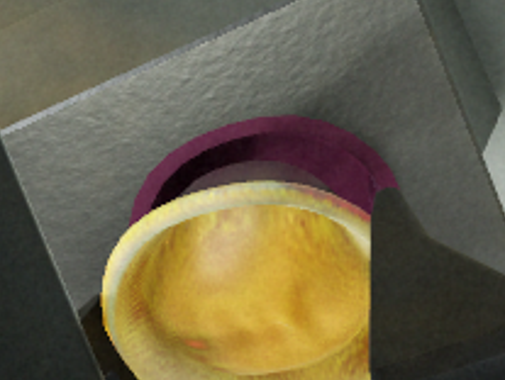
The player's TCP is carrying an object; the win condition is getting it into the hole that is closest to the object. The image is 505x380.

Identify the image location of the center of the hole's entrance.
(266, 235)
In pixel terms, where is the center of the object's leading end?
(258, 232)
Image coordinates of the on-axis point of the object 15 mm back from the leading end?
(259, 286)
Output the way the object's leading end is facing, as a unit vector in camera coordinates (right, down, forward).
[0.04, -0.57, 0.82]
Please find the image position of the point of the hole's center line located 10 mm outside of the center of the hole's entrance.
(273, 270)
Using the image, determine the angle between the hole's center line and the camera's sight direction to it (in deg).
39
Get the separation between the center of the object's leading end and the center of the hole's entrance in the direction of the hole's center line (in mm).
6.8
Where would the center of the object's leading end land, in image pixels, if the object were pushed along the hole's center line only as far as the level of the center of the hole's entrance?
(253, 209)
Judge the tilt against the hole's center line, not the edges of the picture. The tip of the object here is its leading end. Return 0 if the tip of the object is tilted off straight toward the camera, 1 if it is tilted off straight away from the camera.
1
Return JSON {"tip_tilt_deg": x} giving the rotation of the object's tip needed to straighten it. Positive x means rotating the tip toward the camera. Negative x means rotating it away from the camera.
{"tip_tilt_deg": 3}
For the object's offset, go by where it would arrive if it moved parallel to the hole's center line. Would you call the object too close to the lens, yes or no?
Yes
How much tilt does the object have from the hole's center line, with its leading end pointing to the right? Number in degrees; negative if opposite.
6
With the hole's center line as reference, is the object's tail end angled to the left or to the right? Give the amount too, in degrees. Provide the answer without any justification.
6° left
